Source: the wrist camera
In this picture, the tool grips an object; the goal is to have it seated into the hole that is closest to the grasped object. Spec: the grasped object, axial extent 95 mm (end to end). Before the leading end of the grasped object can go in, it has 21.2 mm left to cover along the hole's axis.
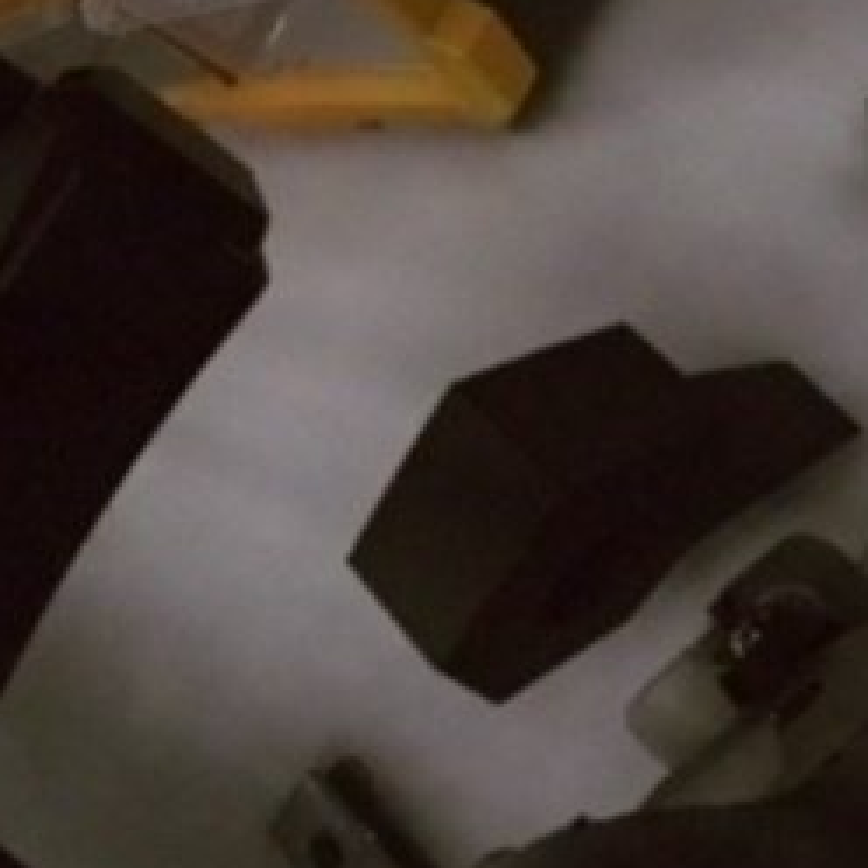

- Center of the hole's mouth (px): (602, 572)
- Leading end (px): (670, 664)
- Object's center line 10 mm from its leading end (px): (707, 703)
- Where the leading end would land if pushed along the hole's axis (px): (595, 585)
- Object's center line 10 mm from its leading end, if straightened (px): (706, 703)

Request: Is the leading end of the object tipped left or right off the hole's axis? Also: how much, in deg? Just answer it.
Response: 0°

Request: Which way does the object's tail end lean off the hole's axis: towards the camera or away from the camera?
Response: Away

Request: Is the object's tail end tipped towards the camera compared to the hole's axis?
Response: No
